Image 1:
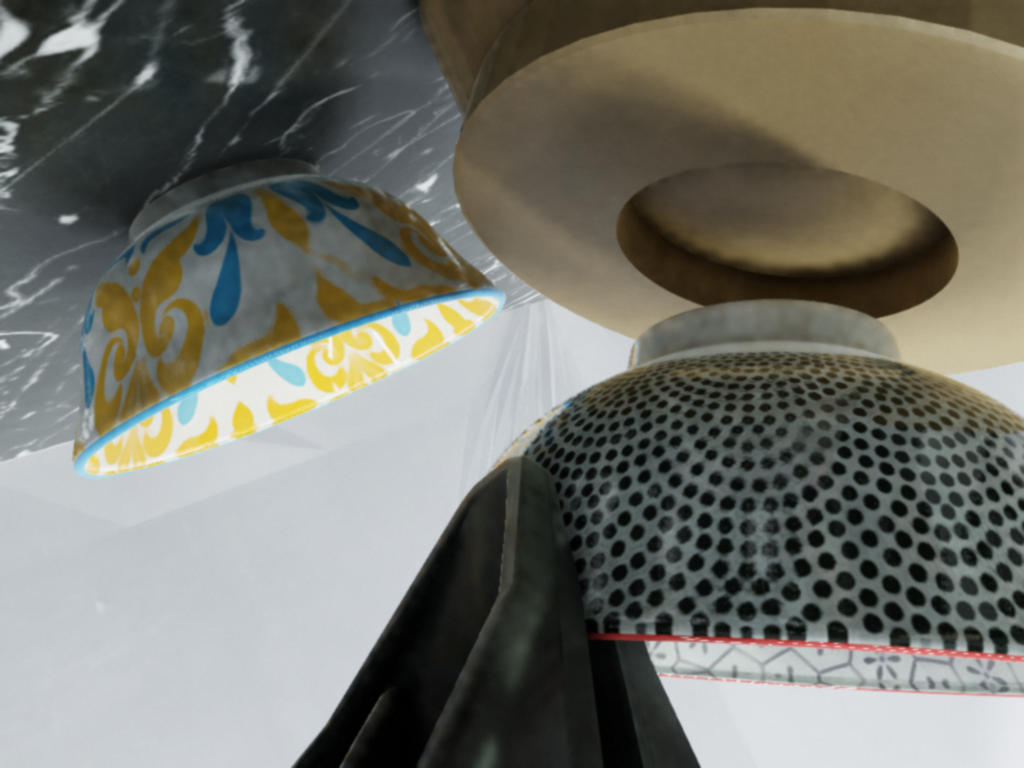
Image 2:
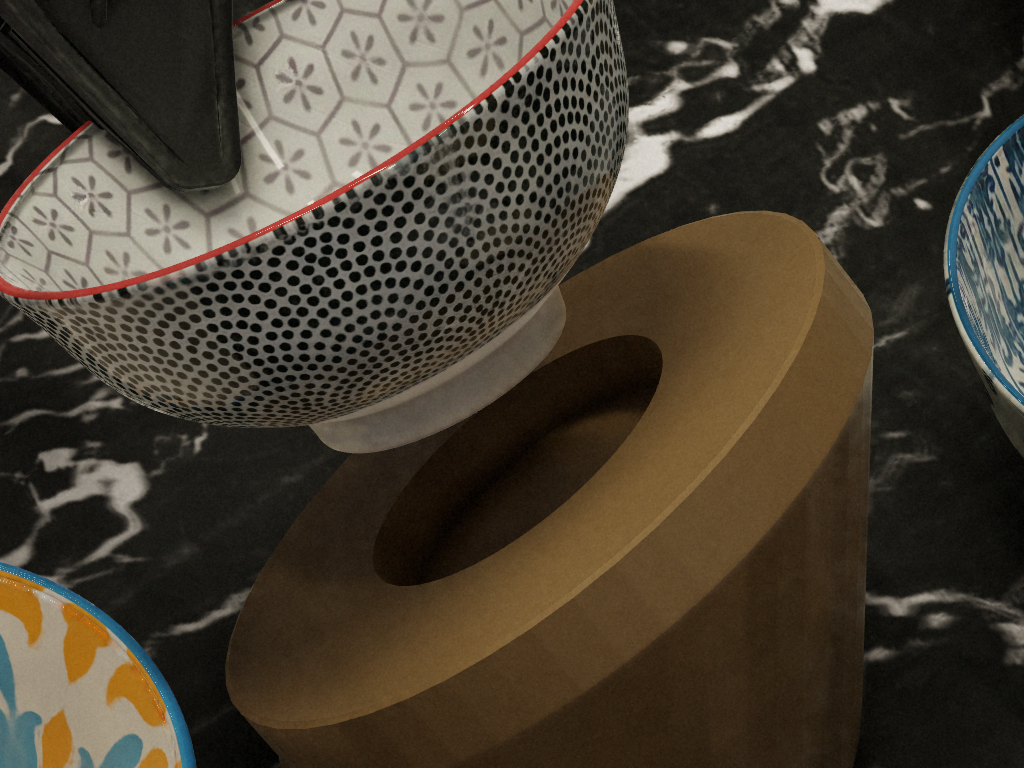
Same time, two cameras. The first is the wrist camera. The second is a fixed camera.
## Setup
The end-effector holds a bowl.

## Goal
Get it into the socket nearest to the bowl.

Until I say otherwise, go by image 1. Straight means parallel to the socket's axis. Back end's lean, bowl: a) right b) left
a
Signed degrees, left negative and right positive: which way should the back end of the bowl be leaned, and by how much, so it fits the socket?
-10°
